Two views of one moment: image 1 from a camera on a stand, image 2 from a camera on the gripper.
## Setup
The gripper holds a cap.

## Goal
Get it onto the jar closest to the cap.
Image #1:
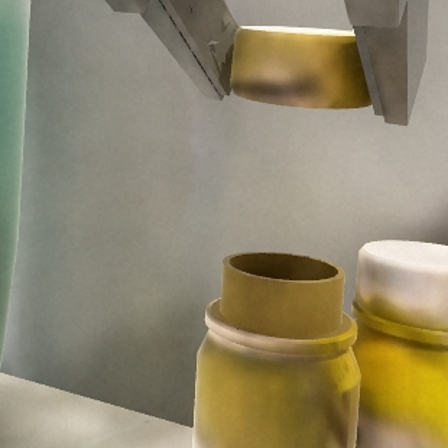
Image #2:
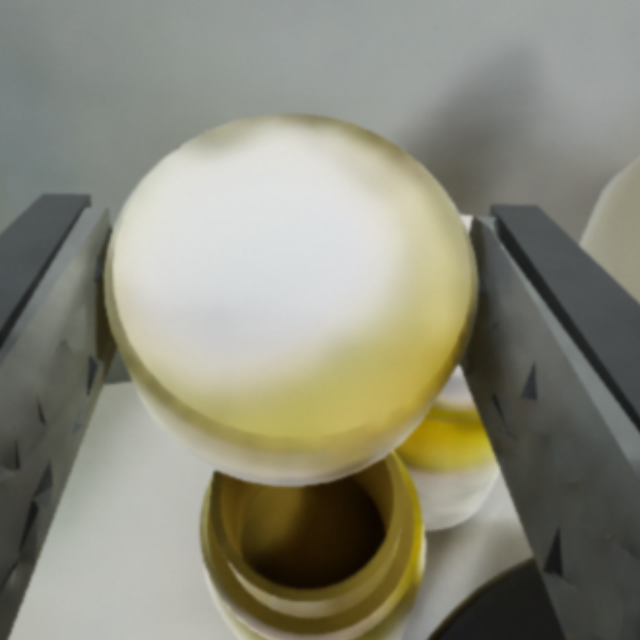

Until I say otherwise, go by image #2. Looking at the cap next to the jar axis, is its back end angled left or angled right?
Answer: Right
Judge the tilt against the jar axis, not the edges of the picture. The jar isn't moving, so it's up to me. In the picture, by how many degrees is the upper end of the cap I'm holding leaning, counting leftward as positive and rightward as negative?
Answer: -4°
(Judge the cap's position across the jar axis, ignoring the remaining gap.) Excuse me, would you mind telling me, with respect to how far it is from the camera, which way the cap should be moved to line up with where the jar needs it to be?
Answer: Nearer the camera
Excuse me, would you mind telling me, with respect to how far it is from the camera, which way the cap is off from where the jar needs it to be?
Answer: Too far from the camera
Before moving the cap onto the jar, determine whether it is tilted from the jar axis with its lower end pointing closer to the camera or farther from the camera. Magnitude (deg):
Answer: 9 degrees farther
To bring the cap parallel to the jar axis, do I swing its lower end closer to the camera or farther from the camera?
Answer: Closer
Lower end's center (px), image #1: (301, 96)
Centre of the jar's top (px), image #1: (282, 265)
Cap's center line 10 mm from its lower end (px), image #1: (306, 50)
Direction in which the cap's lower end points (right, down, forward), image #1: [-0.04, 0.97, 0.25]
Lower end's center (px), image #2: (287, 319)
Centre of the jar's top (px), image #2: (306, 493)
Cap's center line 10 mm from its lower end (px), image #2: (291, 277)
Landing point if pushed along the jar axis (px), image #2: (305, 454)
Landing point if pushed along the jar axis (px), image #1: (290, 261)
